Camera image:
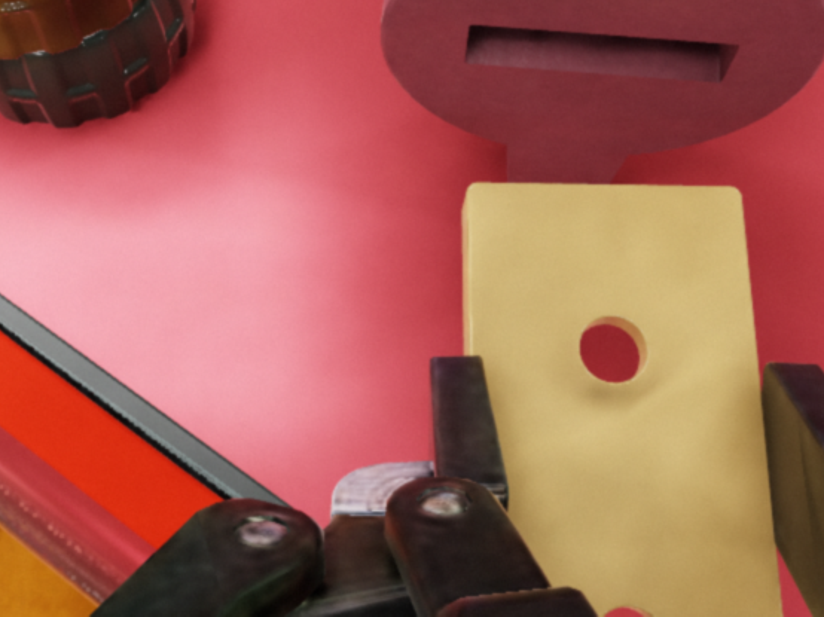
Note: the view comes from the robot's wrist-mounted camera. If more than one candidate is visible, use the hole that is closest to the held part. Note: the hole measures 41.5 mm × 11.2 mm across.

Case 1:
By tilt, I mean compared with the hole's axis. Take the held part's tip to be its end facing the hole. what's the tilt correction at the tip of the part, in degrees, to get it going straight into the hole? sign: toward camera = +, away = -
-7°
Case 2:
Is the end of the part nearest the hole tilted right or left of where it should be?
left
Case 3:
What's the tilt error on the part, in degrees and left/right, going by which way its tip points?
3° left
